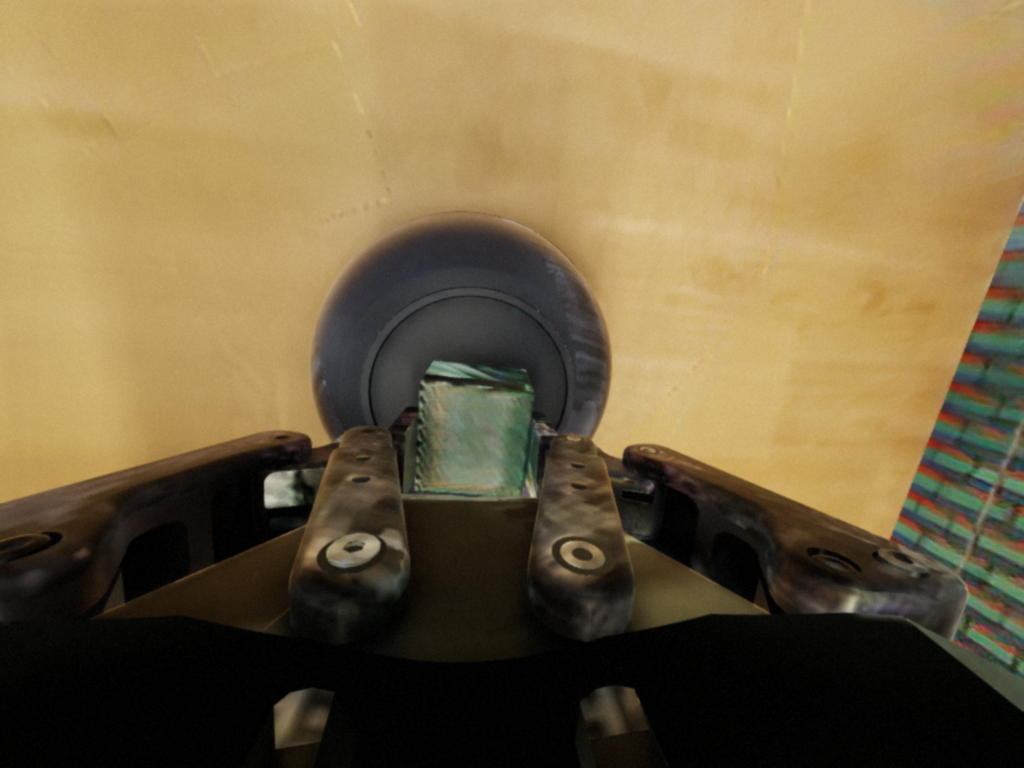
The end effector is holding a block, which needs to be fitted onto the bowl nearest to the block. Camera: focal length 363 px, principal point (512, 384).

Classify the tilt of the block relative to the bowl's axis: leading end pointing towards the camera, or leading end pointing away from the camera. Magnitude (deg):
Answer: 0 degrees
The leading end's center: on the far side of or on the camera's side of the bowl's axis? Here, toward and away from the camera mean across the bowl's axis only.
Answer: far side
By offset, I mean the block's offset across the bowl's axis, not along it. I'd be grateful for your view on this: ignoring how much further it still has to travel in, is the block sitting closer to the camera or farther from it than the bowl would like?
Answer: farther
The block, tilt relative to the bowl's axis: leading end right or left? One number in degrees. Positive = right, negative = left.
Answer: 5
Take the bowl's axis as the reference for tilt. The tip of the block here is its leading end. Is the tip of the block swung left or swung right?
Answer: It's swung right.
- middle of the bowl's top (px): (474, 394)
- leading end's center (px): (476, 412)
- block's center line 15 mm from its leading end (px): (475, 426)
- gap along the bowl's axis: 9.9 mm
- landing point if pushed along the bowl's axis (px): (475, 404)
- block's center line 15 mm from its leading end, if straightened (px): (479, 425)
